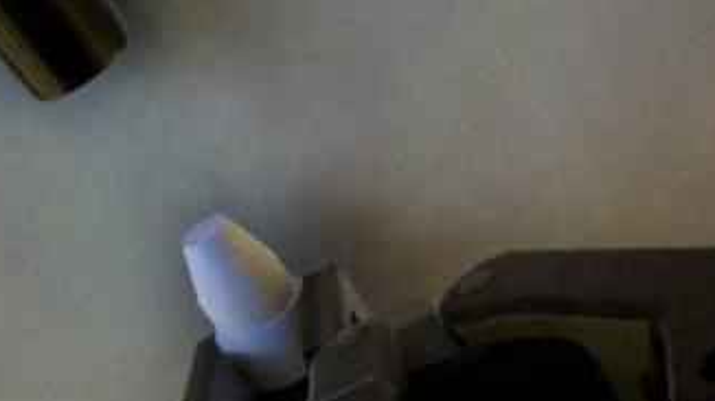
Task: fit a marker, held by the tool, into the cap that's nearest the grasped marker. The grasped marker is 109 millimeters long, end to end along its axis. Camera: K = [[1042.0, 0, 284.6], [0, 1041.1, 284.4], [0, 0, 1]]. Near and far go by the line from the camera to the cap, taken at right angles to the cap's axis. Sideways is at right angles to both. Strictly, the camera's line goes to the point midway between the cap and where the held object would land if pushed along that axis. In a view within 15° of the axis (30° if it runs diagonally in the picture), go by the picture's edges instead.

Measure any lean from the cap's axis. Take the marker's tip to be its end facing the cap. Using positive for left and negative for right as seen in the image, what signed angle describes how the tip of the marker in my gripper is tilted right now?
-2°

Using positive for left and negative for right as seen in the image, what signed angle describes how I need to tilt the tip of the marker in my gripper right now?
2°

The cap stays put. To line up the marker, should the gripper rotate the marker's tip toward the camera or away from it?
Rotate the tip 6° toward the camera.

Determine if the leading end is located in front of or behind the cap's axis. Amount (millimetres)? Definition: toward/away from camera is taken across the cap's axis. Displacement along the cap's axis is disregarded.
3.2 mm in front

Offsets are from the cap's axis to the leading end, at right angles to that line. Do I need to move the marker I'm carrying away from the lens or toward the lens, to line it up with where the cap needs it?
I need to move it away from the lens.

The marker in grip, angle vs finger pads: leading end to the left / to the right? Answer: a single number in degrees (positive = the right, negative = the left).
0
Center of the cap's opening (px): (82, 65)
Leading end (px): (203, 230)
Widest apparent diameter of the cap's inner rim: 103 px
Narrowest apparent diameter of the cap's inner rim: 30 px
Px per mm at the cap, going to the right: 7.0
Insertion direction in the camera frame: [-0.49, -0.69, -0.53]
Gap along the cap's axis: 31.2 mm
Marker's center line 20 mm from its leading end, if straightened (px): (267, 317)
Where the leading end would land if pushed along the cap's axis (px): (86, 70)
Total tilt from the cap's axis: 7°
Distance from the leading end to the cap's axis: 3.2 mm
